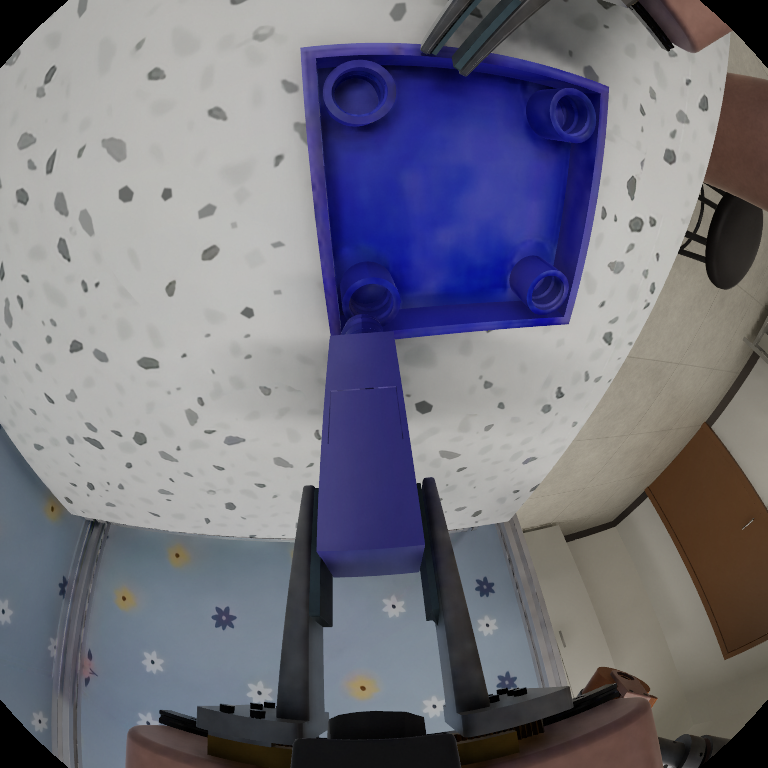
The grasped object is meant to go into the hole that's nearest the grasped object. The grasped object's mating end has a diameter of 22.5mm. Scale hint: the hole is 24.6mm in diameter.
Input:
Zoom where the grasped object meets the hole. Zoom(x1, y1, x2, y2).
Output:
zoom(300, 210, 510, 420)
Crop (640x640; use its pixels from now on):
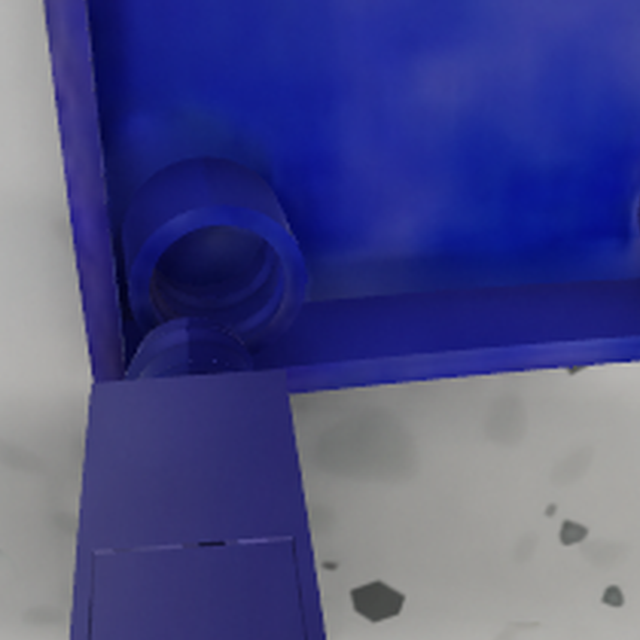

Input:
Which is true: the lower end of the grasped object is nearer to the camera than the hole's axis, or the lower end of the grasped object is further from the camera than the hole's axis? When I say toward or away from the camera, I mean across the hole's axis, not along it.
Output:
further

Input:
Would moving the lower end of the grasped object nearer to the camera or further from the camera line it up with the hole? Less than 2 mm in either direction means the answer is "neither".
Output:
nearer

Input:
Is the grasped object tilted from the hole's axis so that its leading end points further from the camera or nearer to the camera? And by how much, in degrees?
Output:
nearer, 2 deg

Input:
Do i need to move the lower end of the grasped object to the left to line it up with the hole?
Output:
no

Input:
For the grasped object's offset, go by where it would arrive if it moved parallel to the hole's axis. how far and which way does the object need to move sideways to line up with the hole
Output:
7.7 mm right

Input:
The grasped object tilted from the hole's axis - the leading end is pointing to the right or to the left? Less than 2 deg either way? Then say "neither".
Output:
right

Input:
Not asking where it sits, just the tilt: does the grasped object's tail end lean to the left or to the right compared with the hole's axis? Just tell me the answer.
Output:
left
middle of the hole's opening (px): (218, 287)
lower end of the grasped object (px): (191, 363)
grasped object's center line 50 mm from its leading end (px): (199, 558)
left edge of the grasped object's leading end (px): (136, 373)
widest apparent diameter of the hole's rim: 138 px
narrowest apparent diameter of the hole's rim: 120 px
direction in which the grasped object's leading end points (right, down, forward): [-0.07, -0.68, 0.73]
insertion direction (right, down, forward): [-0.15, -0.64, 0.75]
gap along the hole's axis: 7.6 mm
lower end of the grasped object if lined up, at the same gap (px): (223, 307)
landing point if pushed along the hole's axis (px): (187, 342)
